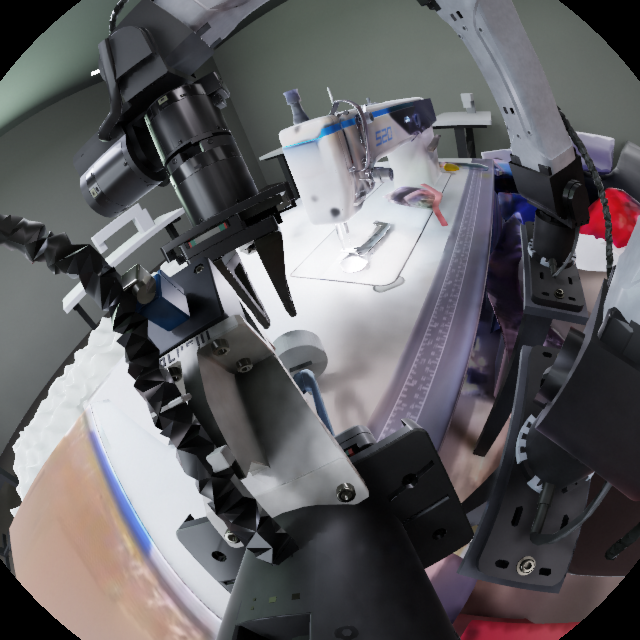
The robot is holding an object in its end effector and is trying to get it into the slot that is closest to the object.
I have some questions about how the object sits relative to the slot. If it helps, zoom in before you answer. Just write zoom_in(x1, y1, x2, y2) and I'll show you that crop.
zoom_in(260, 320, 360, 420)
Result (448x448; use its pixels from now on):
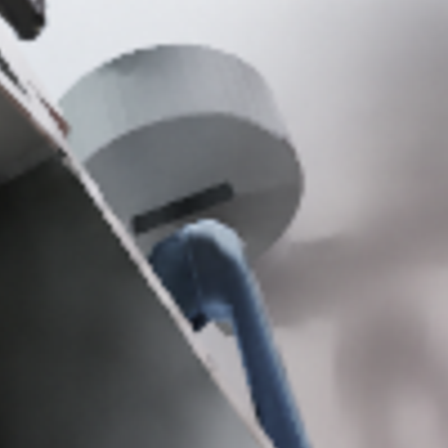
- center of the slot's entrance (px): (180, 208)
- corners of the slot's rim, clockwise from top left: (124, 220), (229, 180), (237, 197), (133, 236)
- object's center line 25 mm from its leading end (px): (211, 335)
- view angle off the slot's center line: 48°
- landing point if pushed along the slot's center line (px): (180, 220)
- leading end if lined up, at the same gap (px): (184, 223)
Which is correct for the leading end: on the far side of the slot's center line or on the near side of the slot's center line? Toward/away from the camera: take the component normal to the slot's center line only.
far side
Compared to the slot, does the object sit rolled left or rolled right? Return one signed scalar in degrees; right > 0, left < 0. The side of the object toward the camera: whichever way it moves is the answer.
-5
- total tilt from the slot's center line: 0°
